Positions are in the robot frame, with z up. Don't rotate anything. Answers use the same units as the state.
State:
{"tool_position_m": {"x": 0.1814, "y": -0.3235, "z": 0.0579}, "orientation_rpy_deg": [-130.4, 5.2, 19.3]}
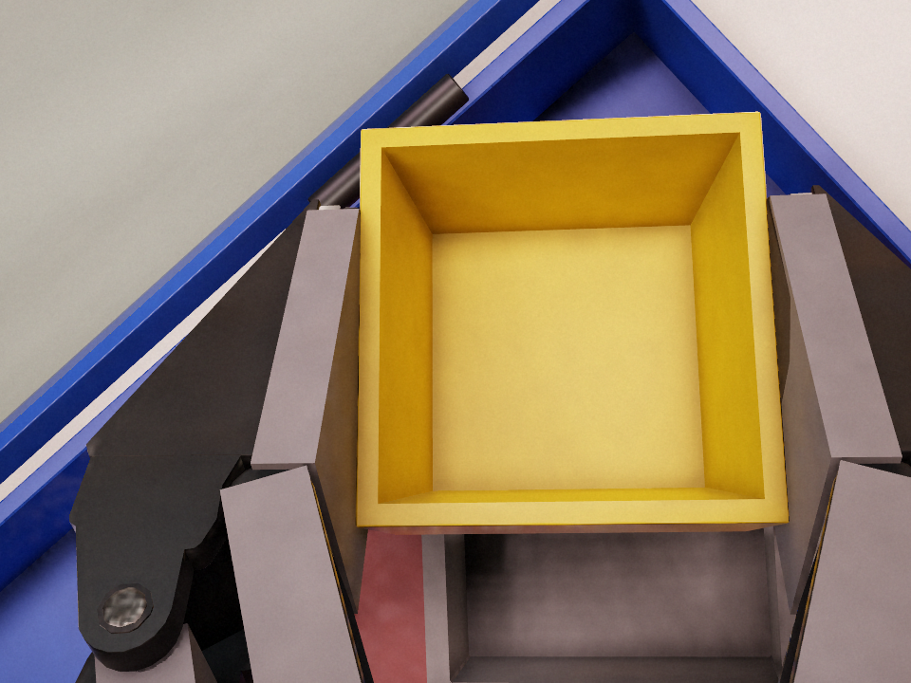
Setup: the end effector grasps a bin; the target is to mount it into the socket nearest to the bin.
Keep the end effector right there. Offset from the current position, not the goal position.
{"x": 0.0000, "y": 0.0000, "z": 0.0000}
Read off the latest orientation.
[-130.4, 5.2, 19.3]
